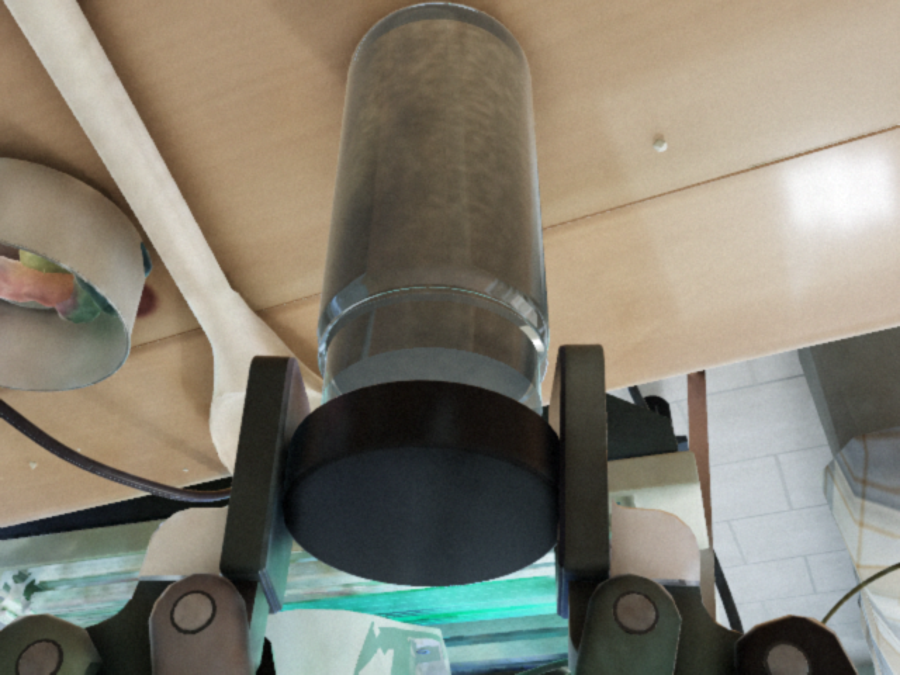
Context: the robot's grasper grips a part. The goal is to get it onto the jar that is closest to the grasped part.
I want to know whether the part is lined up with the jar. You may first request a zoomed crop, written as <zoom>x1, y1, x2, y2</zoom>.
<zoom>190, 210, 640, 660</zoom>
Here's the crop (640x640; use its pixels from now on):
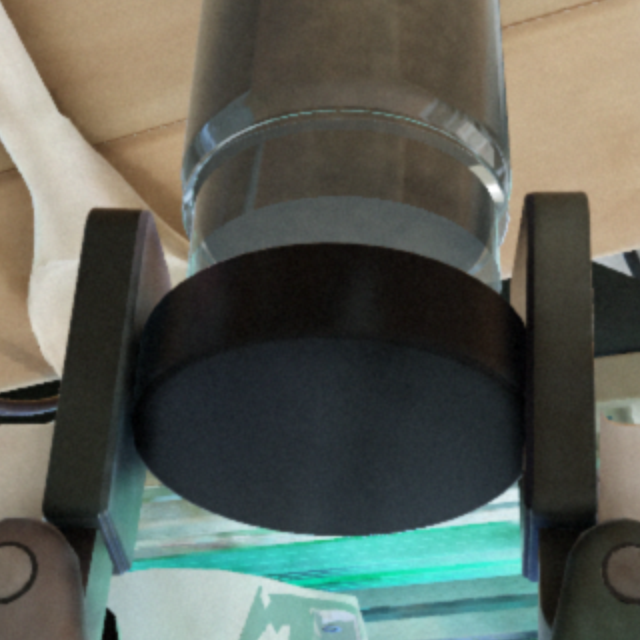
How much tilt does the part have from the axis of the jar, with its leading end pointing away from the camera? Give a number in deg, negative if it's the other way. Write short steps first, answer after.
If it were straight, the part would be seen about 60° from end-on
It's seen about 57° from end-on
Its back end leans 60 - 57 = 3° toward the camera, so its leading end points away from the camera
Answer: 3
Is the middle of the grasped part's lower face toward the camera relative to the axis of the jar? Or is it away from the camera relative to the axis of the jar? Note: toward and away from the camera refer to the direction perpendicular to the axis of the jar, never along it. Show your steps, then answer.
Leading end at [337, 361], jar at [343, 290]
Gap along the axis ≈ 7.8 mm
Pushed straight on, it lands at [338, 301]
Its miss has a component of 11.1 px away from the camera
Scale that way ≈ 4.72 px/mm
Offset = 11.1 / 4.72 = 2.4 mm
Answer: away
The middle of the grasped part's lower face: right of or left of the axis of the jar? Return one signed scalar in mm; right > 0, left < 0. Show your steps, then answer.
Leading end at [337, 361], jar at [343, 290]
Gap along the axis ≈ 7.8 mm
Pushed straight on, it lands at [338, 301]
Its miss has a component of 4.7 px left
Scale that way ≈ 8.77 px/mm
Offset = 4.7 / 8.77 = 0.5 mm
Answer: -0.5
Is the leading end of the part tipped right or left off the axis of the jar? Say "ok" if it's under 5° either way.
ok
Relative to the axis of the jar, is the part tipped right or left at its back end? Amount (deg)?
0°
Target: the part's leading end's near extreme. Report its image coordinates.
[340, 240]
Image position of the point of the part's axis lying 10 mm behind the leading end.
[334, 440]
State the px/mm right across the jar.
8.8
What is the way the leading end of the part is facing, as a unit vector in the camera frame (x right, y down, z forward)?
[0.01, -0.76, 0.65]
